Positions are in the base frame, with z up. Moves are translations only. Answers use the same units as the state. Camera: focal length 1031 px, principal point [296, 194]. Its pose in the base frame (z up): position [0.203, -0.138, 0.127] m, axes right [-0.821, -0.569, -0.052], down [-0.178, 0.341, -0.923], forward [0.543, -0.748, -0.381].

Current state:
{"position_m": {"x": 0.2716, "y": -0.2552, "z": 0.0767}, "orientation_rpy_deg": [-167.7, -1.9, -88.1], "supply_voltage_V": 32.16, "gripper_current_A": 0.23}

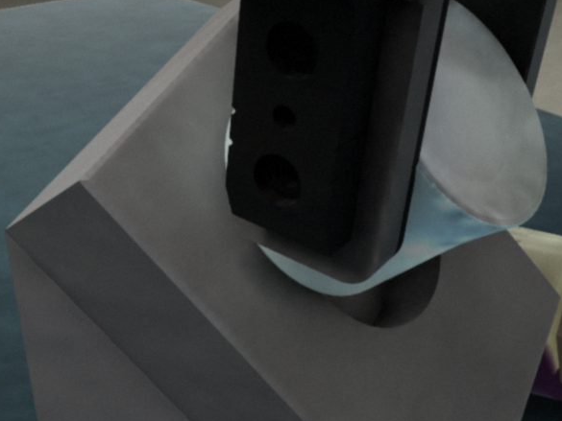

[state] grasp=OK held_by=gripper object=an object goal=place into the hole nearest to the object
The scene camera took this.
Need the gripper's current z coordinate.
0.0767 m
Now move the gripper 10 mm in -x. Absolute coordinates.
{"x": 0.2616, "y": -0.2552, "z": 0.0767}
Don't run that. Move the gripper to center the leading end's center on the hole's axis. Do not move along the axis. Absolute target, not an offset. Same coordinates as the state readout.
{"x": 0.2674, "y": -0.2626, "z": 0.0701}
